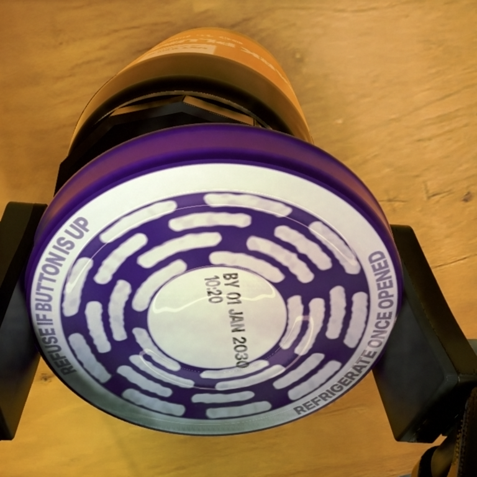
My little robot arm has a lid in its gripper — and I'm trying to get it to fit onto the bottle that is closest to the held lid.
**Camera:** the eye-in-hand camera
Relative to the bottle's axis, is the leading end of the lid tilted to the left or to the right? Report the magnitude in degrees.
Left, 6°

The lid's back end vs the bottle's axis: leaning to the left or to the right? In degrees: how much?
Right, 6°

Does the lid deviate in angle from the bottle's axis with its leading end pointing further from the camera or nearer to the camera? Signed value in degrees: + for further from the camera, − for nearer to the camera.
-8

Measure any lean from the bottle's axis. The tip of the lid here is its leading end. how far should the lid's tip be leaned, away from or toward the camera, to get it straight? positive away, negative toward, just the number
+8°

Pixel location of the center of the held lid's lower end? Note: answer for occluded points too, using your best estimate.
(216, 289)

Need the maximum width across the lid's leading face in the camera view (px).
363 px

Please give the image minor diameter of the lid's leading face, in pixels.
280 px

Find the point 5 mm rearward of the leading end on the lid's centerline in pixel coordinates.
(217, 307)

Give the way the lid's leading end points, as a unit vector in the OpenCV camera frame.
[-0.06, -0.57, 0.82]

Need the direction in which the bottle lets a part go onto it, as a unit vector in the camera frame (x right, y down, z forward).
[0.02, -0.43, 0.90]

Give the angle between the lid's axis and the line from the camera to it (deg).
41°

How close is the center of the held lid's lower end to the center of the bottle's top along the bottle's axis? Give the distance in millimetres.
23.6 mm

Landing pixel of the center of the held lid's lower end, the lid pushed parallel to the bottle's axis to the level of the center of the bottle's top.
(222, 235)

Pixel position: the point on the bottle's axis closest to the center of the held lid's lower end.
(164, 287)

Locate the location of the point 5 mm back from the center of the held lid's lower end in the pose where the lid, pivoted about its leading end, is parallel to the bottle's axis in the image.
(215, 304)

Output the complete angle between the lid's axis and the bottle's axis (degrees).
10°
